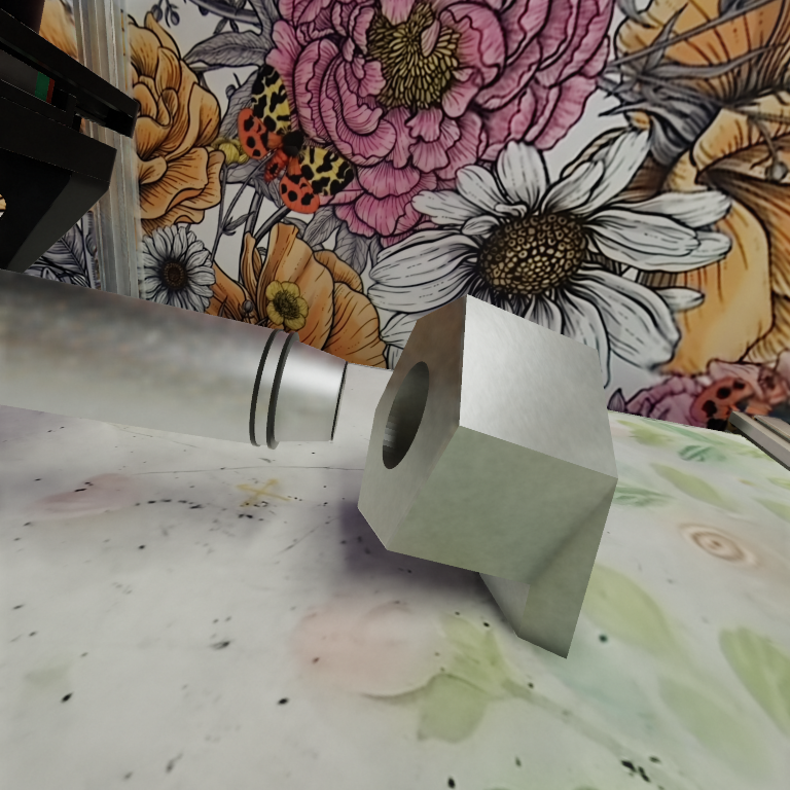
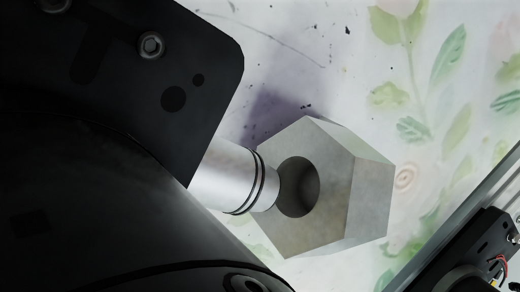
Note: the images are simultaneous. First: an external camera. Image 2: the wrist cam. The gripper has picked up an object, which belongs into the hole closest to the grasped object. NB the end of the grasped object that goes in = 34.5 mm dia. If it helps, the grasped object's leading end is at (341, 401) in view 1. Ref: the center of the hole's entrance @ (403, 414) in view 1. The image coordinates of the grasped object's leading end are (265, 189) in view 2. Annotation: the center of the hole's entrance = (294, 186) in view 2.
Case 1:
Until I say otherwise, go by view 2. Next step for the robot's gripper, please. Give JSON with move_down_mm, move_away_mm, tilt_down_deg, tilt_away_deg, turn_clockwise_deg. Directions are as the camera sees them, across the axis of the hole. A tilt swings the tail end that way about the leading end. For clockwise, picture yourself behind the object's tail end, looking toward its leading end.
{"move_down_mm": -3.1, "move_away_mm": -2.5, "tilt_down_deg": 10, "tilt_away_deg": -6, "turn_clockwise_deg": 0}
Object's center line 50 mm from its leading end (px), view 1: (166, 368)
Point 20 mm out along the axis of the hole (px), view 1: (343, 394)
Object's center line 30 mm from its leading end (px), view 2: (220, 175)
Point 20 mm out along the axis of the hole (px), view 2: (270, 184)
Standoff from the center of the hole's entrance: 20.6 mm
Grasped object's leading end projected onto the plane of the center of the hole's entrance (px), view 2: (290, 191)
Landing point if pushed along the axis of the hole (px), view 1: (404, 421)
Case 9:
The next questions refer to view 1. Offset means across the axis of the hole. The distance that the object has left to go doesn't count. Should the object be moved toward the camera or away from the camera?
away from the camera
